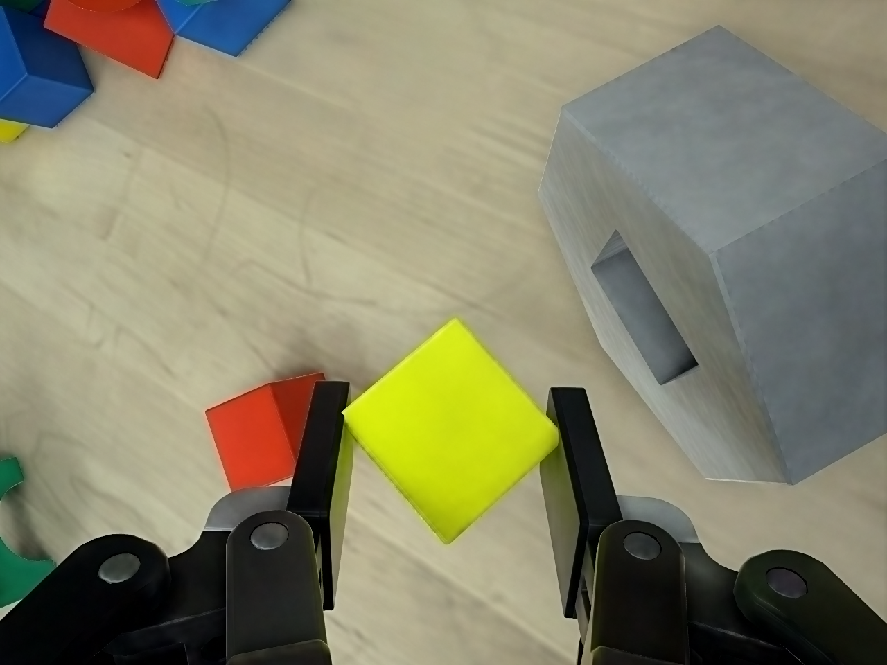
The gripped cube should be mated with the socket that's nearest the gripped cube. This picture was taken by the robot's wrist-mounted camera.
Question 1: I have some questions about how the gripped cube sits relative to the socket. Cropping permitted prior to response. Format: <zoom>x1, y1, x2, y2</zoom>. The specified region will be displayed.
<zoom>300, 100, 800, 600</zoom>
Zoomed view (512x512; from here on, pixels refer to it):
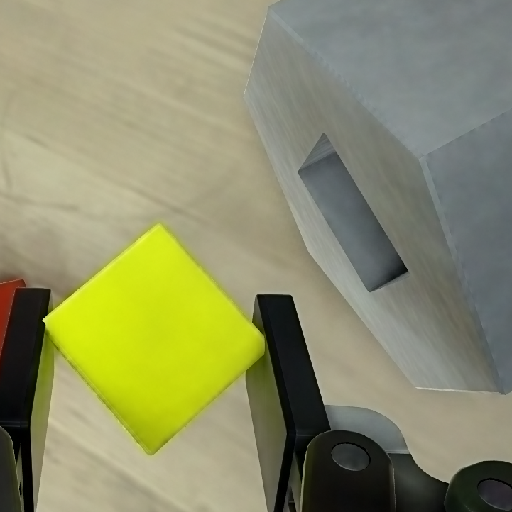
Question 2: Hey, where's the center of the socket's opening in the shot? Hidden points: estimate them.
(348, 218)
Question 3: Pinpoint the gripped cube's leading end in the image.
(207, 296)
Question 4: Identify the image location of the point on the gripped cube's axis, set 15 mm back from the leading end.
(149, 346)
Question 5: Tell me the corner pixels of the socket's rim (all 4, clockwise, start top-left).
(324, 131), (411, 276), (368, 292), (297, 172)
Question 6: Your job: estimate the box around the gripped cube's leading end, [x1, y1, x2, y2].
[153, 219, 274, 361]
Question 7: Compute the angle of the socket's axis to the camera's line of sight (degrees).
73.2
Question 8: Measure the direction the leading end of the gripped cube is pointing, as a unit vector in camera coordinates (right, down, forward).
[0.75, -0.63, 0.19]
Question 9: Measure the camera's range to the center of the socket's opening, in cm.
16.1 cm
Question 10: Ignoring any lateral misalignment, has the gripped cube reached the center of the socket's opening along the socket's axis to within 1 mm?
No
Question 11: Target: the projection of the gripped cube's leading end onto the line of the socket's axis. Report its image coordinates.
(205, 295)
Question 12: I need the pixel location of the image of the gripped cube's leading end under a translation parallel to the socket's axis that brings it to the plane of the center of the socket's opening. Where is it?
(351, 218)
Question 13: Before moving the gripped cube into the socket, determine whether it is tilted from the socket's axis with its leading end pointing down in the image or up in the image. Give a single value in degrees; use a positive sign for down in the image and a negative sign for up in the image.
-12.4
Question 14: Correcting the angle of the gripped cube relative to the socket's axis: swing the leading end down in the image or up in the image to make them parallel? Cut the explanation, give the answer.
Down
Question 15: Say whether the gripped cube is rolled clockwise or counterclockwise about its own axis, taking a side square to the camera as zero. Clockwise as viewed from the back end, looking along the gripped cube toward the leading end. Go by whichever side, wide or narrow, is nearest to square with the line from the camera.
Counterclockwise
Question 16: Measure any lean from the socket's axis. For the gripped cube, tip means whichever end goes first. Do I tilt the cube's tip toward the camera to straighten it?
Yes.
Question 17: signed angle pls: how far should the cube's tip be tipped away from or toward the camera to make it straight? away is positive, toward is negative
-6.4°
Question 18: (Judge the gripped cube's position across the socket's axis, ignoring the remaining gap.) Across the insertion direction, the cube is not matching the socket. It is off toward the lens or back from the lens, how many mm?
Toward the lens, 2 mm.
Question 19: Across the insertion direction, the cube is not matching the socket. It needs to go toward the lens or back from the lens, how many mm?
Back from the lens, 2 mm.
